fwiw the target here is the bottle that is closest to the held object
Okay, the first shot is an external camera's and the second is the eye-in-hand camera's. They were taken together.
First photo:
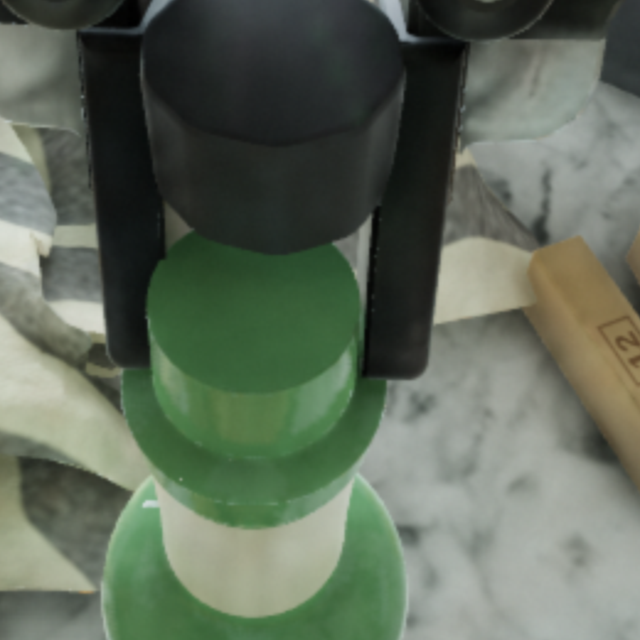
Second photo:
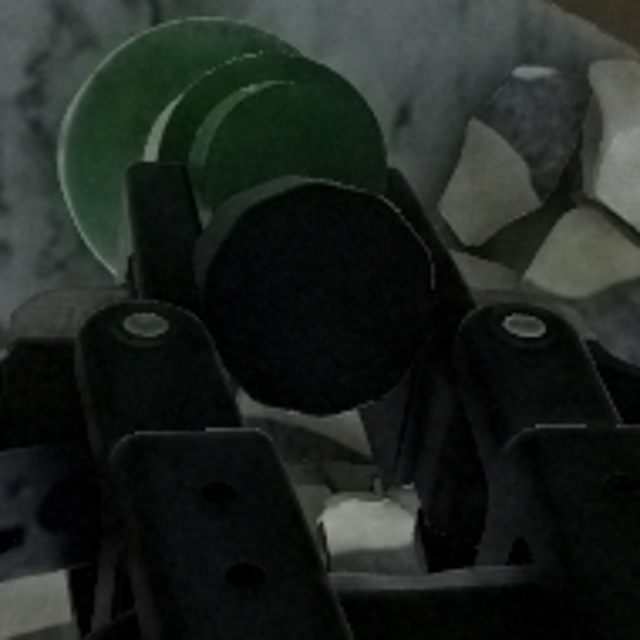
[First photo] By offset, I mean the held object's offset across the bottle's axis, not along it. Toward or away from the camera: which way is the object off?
Away from the camera
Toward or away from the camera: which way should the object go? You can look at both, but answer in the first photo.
Toward the camera
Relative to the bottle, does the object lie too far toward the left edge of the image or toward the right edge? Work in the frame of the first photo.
It lies too far toward the right edge.
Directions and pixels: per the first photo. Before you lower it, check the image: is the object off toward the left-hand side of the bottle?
No
